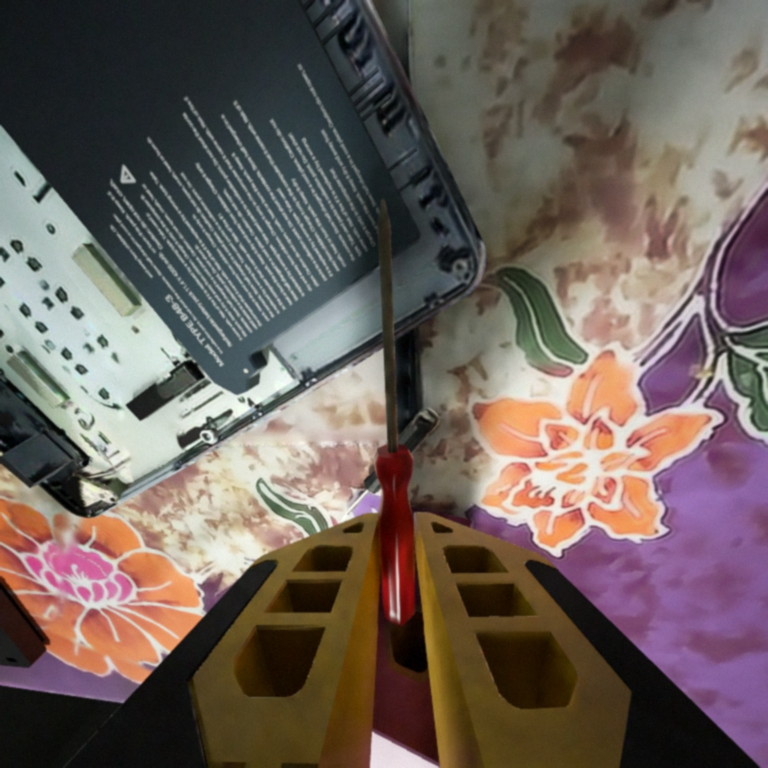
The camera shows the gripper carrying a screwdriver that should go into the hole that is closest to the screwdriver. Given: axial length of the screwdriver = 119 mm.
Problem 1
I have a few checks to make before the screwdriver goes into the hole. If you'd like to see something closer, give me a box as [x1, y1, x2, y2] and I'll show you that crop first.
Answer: [310, 500, 550, 740]
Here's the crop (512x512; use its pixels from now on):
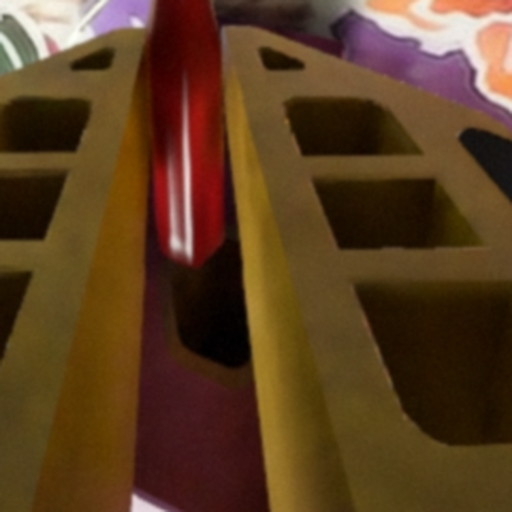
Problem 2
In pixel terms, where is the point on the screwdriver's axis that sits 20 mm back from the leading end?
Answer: [186, 135]
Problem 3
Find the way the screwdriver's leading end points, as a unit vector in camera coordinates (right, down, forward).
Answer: [0.04, 0.97, 0.24]
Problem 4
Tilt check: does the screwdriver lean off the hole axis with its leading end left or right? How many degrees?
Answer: 1 degree left
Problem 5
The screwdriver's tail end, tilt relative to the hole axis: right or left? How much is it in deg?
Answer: 1 degree right
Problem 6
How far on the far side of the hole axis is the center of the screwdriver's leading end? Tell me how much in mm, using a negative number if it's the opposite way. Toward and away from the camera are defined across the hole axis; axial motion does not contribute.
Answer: 3.1
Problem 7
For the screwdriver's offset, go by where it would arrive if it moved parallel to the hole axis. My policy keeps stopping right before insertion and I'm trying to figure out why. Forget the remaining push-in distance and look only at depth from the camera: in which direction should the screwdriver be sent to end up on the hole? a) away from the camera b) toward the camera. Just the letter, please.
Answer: b
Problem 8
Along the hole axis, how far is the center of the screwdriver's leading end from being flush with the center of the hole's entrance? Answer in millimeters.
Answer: 7.0 mm
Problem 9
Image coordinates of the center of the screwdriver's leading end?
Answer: [190, 242]
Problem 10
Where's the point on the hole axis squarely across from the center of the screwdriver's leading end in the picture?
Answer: [221, 264]
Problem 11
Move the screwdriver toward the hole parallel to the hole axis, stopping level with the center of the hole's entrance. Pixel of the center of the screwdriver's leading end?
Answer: [192, 272]
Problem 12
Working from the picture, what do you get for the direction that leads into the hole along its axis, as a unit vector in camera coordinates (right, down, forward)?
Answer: [0.07, 0.94, 0.33]
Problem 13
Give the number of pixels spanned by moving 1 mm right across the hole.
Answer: 6.6
